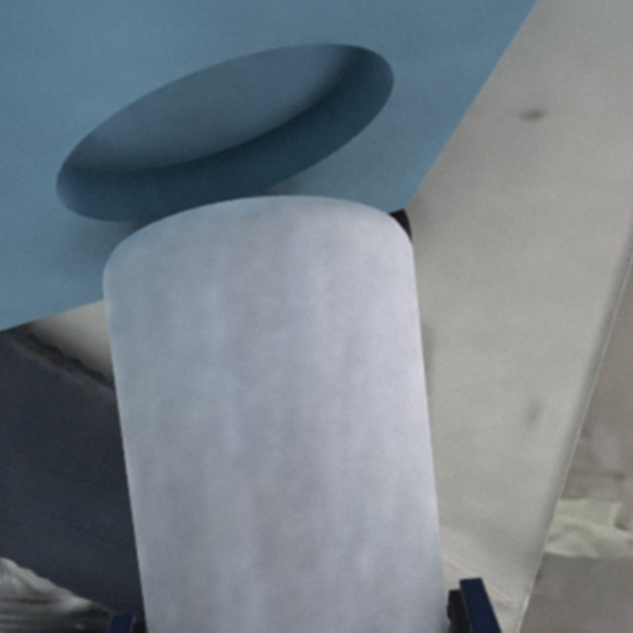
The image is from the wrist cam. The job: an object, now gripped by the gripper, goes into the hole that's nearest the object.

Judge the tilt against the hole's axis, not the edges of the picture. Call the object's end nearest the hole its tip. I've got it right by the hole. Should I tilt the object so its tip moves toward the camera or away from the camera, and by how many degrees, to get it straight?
Tip toward the camera, 5.3°

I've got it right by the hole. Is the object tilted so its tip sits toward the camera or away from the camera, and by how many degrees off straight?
Tip away from the camera, 5.3°

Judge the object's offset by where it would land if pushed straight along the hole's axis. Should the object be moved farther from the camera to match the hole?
No

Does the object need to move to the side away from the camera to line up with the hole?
No

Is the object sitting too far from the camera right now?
Yes

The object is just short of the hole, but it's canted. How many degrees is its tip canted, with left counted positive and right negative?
-13.1°

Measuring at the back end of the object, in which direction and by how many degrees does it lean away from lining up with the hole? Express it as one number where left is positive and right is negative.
+13.1°
